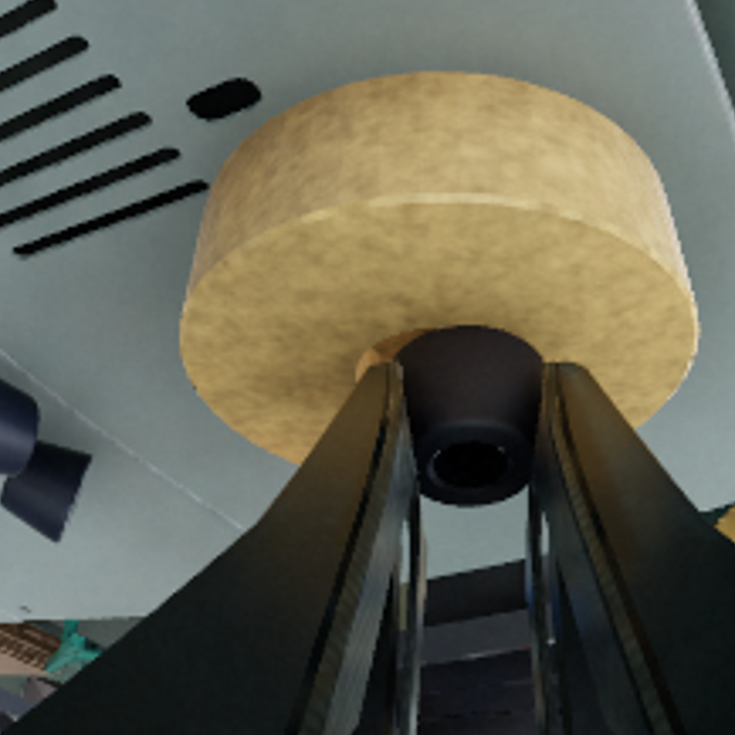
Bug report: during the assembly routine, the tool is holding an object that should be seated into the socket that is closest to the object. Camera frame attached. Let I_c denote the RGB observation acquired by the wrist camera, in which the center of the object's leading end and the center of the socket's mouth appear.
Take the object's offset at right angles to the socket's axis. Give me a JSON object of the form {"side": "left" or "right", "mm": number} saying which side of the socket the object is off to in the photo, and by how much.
{"side": "right", "mm": 2.9}
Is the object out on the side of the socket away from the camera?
No
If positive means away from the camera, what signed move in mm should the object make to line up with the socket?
+3.0 mm
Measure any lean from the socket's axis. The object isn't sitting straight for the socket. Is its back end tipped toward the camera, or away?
Toward
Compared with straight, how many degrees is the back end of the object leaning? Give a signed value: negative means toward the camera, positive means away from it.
-13°
